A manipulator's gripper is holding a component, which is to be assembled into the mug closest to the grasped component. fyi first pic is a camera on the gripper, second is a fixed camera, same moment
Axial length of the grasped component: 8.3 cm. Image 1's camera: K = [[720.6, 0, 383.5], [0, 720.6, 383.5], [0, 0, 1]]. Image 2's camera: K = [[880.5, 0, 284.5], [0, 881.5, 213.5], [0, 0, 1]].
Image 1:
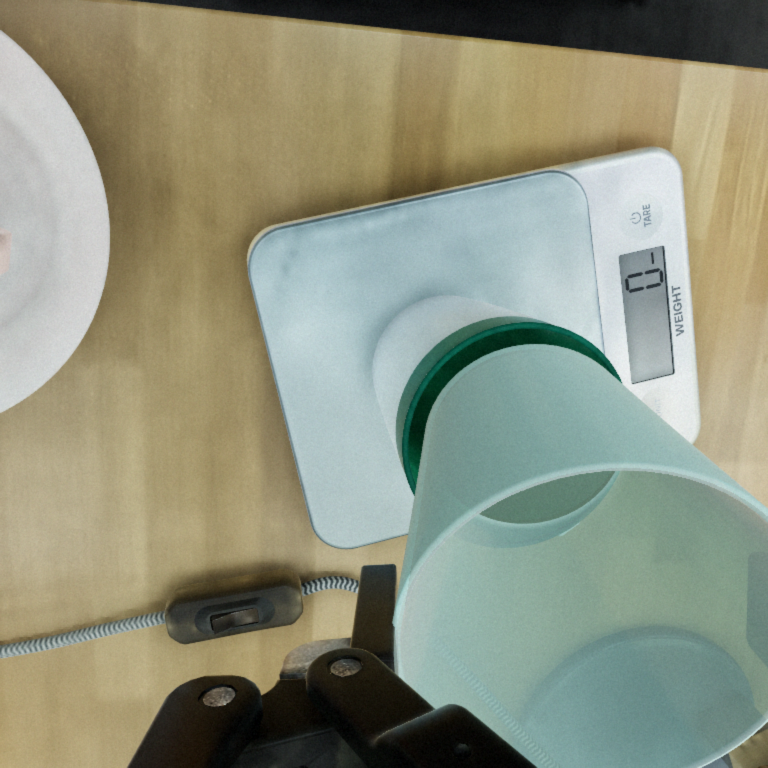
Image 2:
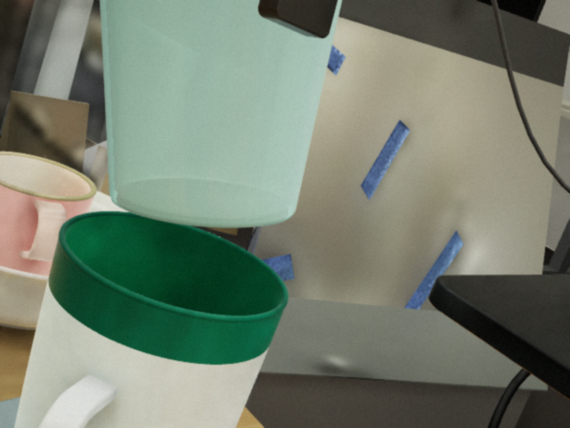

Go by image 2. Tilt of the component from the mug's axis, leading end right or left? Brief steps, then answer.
Leading end at (203, 205)
50 mm back along its center line: (216, 46)
If it were straight, that would be at (252, 54)
The difference has a component of 37.5 px left
At about 3.31 px/mm, that's 37.5 / 3.31 = 11.3 mm
Its rear end leans asin(11.3 / 50) = 13° that way, so its leading end points right
Answer: right
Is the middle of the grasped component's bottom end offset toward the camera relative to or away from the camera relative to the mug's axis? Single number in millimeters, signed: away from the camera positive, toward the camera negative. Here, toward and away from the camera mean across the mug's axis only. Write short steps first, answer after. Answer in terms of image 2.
Image 2: leading end at (203, 205), mug at (177, 259)
Image 1: leading end at (527, 438), mug at (519, 440)
Let g be the gap along the axis, d the offset away from image 2's camera, and s the offset to the right in image 2
s ≈ 2.5 mm
In image 2 it looks 18.9 mm out along the axis: 0.94 g + 0.35 d = 18.9
In image 1 it looks 1.1 mm out along the axis: 0.46 g - 0.88 d - 0.07 s = 1.1
Solving: g = 17.3 mm, d = 7.6 mm
Answer: 7.6
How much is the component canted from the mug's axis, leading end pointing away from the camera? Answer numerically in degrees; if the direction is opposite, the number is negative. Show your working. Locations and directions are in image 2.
If it were straight, the component would be seen about 73° from end-on
It's seen about 77° from end-on
Its rear end leans 77 - 73 = 4° away from the camera, so its leading end points toward the camera
Answer: -4
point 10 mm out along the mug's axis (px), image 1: (530, 451)
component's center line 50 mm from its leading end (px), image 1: (563, 542)
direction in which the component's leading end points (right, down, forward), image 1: [0.02, -0.39, 0.92]
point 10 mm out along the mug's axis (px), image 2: (186, 231)
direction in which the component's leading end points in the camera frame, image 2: [-0.10, 0.97, 0.23]
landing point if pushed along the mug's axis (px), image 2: (187, 254)
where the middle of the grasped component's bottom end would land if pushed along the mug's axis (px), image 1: (507, 420)
